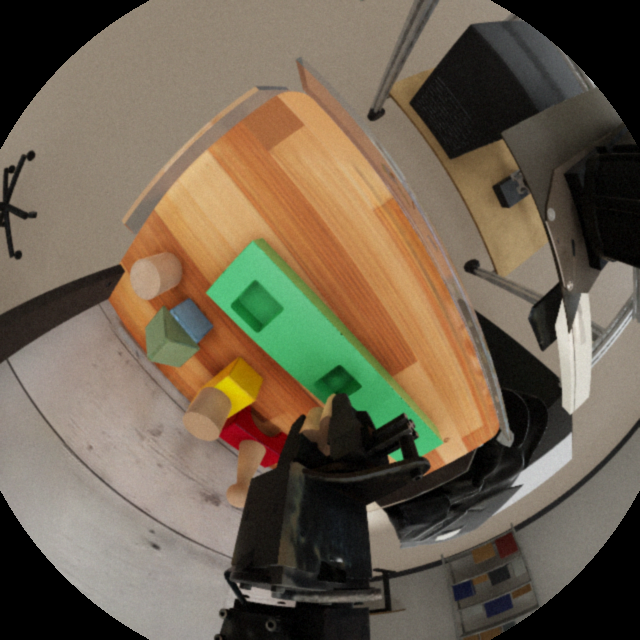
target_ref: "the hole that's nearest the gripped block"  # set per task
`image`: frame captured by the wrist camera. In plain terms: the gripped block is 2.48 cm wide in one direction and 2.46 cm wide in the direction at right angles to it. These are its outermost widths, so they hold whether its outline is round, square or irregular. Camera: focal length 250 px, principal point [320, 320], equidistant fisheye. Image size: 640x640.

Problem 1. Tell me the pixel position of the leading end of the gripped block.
[332, 414]
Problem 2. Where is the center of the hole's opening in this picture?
[337, 385]
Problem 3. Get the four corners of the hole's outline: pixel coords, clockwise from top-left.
[311, 384], [339, 363], [363, 386], [335, 404]
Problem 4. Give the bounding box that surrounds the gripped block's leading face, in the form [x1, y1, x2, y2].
[307, 392, 359, 434]
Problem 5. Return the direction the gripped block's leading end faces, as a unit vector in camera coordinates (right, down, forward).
[0.19, -0.21, 0.96]
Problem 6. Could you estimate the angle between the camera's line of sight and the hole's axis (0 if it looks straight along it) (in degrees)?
37
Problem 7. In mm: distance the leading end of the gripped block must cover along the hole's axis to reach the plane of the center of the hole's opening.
21.4 mm
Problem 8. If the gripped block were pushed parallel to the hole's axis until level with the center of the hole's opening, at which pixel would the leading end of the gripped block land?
[332, 394]
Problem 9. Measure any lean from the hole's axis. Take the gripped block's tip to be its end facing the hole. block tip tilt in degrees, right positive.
9
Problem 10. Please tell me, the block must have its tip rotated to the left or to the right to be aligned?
To the left.
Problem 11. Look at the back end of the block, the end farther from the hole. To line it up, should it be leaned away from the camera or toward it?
Away
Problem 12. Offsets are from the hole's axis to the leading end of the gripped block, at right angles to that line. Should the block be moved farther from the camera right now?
No
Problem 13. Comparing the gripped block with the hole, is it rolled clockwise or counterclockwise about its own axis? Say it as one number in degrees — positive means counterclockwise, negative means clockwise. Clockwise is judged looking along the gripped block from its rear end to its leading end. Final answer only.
2
